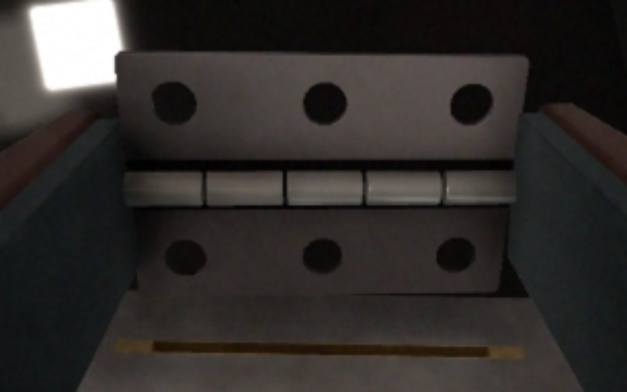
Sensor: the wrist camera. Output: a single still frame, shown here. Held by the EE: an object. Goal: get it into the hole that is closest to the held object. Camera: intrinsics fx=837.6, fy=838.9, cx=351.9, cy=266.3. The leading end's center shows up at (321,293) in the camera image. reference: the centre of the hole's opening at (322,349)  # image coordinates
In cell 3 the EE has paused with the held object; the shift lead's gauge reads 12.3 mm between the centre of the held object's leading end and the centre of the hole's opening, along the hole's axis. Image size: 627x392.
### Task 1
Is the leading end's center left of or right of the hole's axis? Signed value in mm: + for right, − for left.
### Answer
-0.3
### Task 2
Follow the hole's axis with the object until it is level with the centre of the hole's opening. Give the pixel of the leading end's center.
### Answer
(320,348)
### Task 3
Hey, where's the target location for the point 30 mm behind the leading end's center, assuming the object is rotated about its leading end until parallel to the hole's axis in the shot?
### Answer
(326,113)
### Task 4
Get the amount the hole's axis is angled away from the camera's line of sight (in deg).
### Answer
38°
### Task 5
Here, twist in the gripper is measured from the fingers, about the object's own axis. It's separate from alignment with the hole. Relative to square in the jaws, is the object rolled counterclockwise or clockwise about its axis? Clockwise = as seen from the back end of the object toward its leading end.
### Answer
Counterclockwise
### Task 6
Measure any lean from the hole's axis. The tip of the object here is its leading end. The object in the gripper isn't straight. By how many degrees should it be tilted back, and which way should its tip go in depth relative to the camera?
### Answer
17°, tip away from the camera
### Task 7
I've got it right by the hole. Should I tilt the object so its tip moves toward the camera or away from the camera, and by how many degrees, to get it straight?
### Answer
Tip away from the camera, 17°
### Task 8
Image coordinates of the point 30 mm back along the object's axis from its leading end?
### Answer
(325,78)
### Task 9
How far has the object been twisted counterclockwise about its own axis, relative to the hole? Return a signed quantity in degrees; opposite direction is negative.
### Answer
3
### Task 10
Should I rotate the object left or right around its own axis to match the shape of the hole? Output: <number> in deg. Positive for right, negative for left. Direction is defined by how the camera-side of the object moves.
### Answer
-3
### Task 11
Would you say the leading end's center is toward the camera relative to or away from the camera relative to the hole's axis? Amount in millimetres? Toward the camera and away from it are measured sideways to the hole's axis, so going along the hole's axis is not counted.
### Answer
Away, 0.2 mm
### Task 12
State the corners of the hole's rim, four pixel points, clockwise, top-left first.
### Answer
(152,341), (488,346), (490,357), (150,352)
